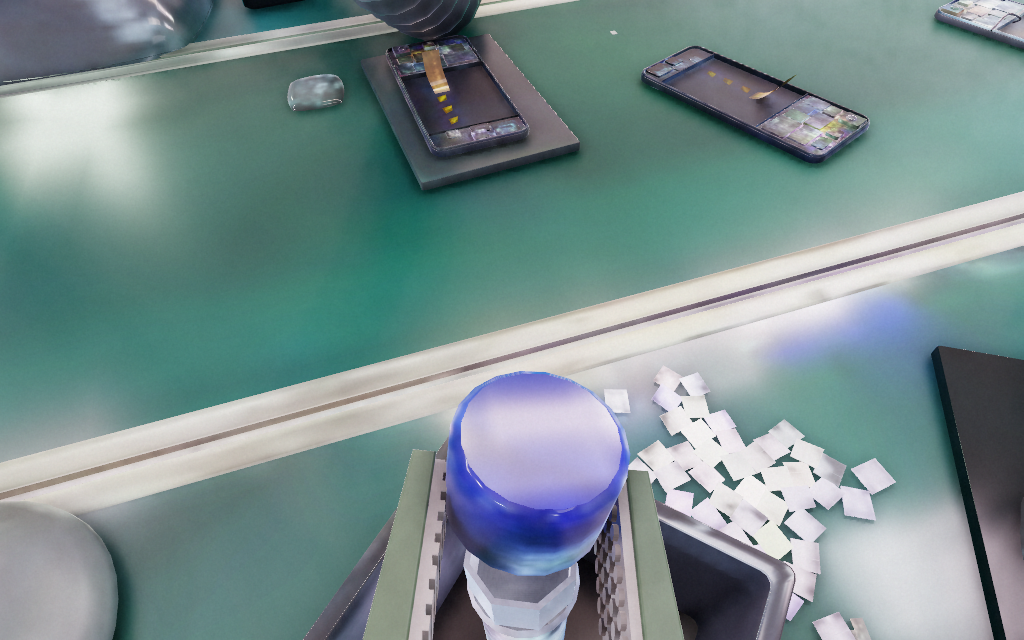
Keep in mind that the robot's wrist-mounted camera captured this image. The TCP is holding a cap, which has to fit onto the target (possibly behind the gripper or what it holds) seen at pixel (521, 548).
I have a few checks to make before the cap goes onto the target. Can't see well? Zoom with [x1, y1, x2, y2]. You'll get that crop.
[390, 350, 680, 640]
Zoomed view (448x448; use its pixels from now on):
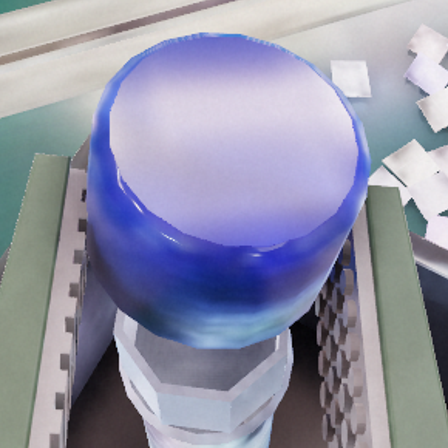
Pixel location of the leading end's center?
x=208, y=224
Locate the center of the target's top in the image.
x=203, y=307
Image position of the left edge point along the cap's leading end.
x=82, y=217
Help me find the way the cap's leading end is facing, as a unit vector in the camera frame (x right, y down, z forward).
[-0.13, 0.71, 0.69]
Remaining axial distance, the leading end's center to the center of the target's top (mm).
26.8 mm
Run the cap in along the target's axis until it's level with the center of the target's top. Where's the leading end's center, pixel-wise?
x=210, y=297
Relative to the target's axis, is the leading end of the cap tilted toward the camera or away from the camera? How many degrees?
5.3° toward
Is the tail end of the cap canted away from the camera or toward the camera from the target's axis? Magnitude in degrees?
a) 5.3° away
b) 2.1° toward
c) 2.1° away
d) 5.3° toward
a
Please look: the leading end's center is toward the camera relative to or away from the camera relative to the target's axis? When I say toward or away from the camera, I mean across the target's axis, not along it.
away
